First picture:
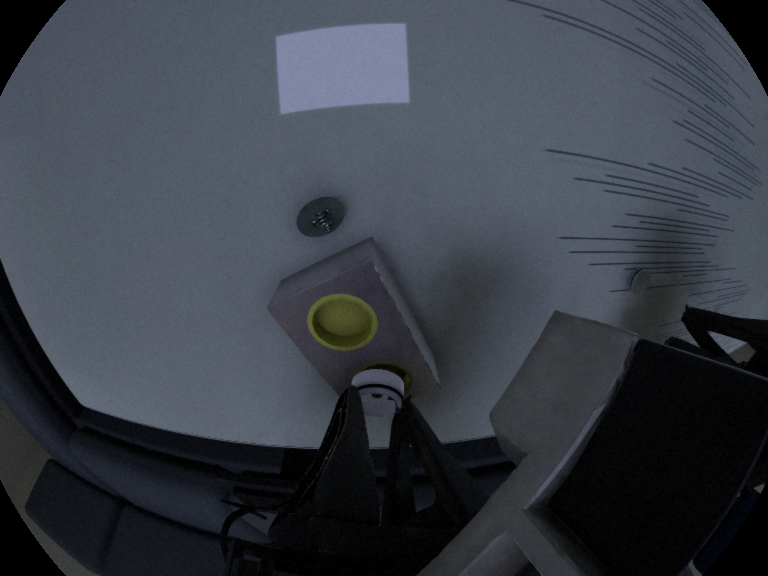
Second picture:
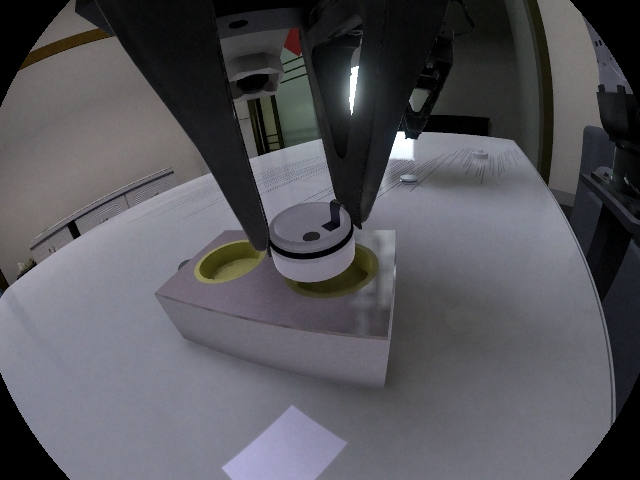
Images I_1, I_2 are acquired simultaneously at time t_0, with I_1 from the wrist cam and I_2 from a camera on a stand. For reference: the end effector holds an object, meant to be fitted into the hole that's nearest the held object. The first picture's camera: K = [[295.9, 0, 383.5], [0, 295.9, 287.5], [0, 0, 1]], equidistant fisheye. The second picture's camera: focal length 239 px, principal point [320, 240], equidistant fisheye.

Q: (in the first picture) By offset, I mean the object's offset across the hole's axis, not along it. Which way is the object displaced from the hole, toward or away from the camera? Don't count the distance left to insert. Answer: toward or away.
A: toward

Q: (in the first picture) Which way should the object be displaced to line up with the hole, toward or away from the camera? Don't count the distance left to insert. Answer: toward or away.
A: away

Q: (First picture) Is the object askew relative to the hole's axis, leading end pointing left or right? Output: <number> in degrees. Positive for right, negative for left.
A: 4

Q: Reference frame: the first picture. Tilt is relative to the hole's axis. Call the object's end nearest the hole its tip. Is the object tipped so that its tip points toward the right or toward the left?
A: Its tip points toward the right.

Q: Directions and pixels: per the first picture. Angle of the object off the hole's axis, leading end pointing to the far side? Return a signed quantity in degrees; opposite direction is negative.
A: -7

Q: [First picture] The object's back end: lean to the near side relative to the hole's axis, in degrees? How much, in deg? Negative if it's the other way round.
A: -7
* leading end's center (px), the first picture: [377, 384]
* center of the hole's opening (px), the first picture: [382, 381]
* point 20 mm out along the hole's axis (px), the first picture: [383, 411]
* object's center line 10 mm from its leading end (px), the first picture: [376, 400]
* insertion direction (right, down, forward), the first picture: [-0.03, -0.50, 0.87]
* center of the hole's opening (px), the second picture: [330, 265]
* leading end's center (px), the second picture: [314, 253]
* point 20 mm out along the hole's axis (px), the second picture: [321, 211]
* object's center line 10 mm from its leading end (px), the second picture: [310, 228]
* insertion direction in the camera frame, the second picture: [0.15, 0.87, 0.47]
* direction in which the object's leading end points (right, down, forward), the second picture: [0.11, 0.80, 0.59]
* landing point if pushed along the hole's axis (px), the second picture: [316, 265]
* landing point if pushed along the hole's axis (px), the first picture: [377, 377]
